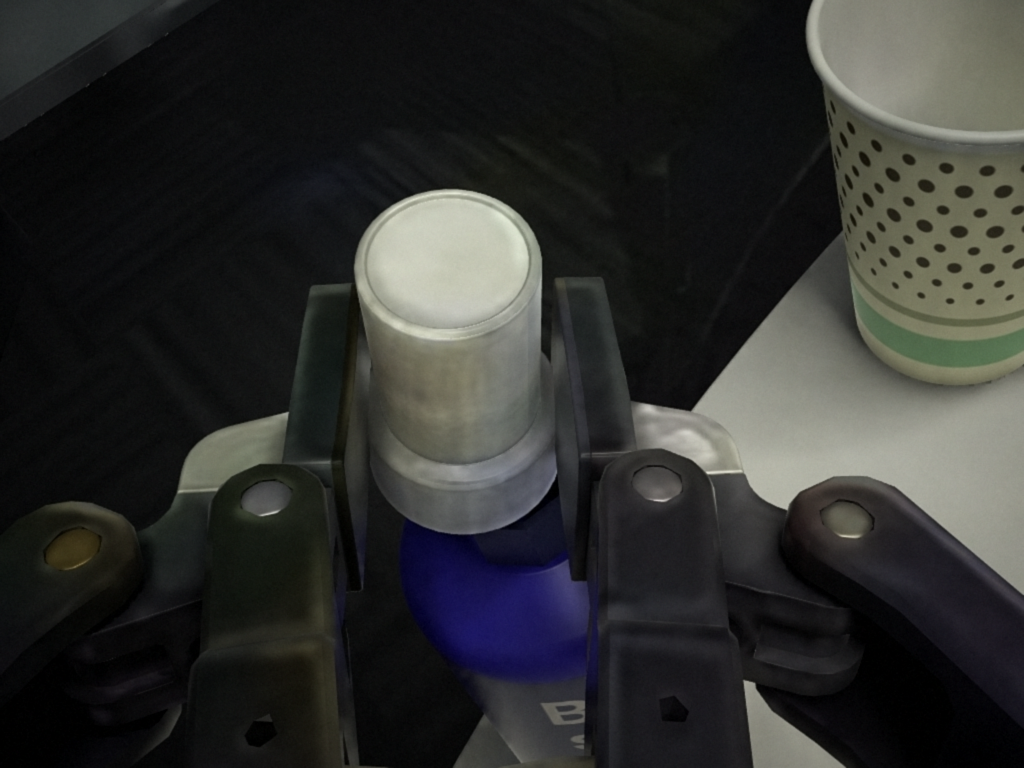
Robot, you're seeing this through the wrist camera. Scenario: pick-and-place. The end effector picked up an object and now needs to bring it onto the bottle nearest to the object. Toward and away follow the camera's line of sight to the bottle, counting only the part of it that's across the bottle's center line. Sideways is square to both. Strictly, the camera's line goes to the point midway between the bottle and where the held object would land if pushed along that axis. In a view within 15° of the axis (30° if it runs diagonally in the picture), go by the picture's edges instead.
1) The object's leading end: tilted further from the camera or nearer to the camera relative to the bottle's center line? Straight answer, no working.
further
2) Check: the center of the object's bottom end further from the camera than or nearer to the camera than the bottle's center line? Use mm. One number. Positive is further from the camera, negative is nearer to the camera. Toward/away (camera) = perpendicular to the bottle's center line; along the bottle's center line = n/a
2.6
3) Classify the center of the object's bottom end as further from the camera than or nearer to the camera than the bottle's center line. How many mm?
2.6 mm further
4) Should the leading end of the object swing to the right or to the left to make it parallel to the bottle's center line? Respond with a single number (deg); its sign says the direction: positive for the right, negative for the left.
10.1
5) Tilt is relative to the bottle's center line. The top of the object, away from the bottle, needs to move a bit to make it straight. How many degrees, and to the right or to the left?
10.1° to the left
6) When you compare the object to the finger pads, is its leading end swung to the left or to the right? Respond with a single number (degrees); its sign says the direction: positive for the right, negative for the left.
1.4
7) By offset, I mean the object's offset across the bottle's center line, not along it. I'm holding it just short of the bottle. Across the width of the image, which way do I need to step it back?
To the right.
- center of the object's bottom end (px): [465, 446]
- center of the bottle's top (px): [509, 467]
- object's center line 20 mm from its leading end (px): [459, 379]
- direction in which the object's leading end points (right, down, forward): [0.00, 0.51, 0.86]
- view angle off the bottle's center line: 35.4°
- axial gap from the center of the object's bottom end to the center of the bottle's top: 6.0 mm
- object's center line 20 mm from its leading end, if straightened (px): [425, 367]
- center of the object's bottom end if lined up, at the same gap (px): [499, 445]
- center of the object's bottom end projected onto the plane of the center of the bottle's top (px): [476, 468]
